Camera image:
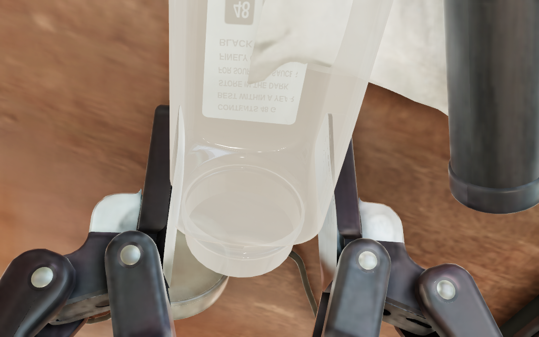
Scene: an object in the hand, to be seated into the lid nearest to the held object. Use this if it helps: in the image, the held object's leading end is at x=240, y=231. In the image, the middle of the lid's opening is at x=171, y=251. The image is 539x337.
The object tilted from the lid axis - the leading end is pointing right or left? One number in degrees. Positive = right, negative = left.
+1

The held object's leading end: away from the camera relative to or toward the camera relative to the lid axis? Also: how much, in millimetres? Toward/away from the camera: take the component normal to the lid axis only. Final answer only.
6 mm toward

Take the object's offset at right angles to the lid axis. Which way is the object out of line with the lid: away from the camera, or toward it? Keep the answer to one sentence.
It is out of line toward the camera.

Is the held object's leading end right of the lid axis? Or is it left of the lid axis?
right

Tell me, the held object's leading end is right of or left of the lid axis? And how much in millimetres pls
23 mm right

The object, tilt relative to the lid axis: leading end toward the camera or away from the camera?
away

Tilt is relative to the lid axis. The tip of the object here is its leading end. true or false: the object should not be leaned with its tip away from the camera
true
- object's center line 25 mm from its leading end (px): x=248, y=178
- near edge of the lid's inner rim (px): x=163, y=301
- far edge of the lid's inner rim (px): x=177, y=210
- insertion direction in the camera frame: [-0.14, 0.77, 0.62]
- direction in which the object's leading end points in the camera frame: [-0.13, 0.72, 0.68]
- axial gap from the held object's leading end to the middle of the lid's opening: 19 mm
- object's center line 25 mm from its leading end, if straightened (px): x=249, y=174
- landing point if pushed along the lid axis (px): x=234, y=268
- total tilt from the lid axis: 4°
